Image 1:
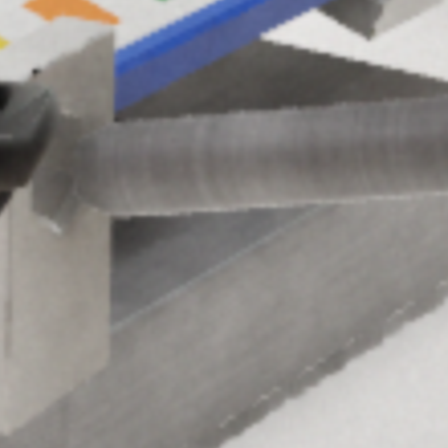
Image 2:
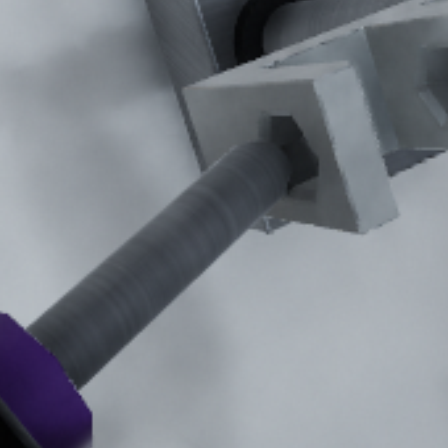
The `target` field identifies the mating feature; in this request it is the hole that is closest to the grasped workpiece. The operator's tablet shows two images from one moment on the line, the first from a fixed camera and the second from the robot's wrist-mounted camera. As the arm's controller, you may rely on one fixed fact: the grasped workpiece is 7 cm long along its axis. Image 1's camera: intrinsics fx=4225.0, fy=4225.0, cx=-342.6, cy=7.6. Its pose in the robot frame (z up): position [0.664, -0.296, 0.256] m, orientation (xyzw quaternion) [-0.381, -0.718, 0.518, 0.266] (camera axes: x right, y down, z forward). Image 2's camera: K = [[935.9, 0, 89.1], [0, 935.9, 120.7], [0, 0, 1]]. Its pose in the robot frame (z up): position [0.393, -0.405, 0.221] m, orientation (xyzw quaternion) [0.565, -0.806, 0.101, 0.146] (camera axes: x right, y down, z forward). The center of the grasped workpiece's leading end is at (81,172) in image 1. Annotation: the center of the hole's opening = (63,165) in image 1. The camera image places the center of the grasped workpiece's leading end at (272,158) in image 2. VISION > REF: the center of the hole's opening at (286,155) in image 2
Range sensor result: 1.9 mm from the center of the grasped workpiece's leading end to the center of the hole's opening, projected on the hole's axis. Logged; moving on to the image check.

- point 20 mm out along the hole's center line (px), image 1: (275,212)
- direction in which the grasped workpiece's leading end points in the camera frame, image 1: [-0.91, 0.09, 0.41]
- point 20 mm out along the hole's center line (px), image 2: (139,219)
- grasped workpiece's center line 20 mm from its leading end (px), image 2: (158,262)
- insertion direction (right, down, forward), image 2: [0.88, -0.34, 0.33]
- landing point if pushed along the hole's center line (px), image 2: (285,153)
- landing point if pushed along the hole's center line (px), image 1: (62,168)

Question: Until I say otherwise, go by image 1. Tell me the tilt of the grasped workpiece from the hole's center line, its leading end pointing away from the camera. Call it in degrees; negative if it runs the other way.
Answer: -7

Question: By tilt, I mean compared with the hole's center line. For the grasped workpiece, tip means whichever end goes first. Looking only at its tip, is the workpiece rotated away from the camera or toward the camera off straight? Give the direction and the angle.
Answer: Toward the camera, 7°

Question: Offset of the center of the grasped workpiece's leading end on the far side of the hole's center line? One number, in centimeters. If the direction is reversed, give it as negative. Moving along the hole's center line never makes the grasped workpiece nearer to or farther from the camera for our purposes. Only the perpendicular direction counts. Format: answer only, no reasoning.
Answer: -0.01

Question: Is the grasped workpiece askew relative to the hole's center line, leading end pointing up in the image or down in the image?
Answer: down

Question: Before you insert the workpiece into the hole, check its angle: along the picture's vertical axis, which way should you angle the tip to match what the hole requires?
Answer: Up
